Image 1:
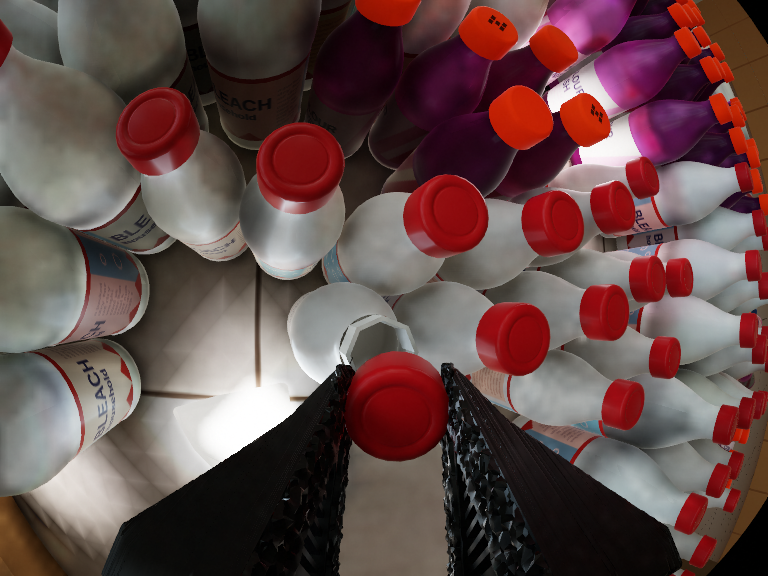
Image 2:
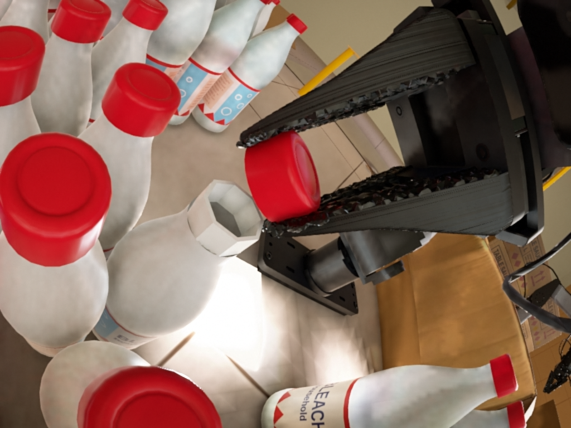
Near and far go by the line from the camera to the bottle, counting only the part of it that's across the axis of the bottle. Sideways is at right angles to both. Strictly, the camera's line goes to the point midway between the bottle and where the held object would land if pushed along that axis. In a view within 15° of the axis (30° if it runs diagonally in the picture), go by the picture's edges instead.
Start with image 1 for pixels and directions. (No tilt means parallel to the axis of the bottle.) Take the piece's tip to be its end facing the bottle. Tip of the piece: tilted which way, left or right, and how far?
20° to the right
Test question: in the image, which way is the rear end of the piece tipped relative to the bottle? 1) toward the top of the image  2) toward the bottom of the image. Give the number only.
2
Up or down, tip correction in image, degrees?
Down 7°
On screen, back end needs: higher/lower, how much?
Higher, 7°
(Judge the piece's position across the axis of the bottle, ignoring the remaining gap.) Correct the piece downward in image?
No
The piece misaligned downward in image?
Yes
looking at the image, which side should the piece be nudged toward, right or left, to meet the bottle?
left
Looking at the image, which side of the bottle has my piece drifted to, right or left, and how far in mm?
Right, 1.6 mm
